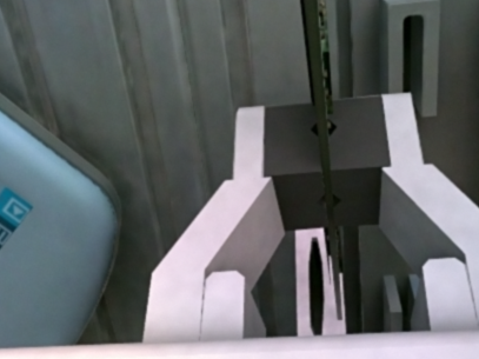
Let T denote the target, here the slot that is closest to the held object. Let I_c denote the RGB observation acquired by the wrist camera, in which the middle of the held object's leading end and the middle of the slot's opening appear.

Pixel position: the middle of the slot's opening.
(316, 285)
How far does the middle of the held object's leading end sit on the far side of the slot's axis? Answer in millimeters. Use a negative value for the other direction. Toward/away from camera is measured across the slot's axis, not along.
-0.4
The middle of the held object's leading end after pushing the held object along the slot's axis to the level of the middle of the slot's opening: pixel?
(337, 284)
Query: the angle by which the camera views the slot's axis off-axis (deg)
23
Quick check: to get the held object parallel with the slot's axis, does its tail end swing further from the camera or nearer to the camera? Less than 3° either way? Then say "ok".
ok
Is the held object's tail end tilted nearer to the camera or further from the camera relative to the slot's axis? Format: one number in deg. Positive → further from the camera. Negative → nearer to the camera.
-2
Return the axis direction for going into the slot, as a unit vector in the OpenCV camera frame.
[0.13, 0.49, 0.86]
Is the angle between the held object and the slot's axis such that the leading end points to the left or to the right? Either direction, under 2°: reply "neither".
neither
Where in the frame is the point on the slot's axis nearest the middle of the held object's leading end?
(314, 271)
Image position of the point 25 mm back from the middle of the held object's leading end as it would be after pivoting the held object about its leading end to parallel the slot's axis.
(334, 228)
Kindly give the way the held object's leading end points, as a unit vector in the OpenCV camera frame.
[0.14, 0.47, 0.87]
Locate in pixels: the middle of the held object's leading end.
(336, 269)
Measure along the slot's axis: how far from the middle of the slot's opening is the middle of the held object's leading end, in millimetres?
11.1 mm
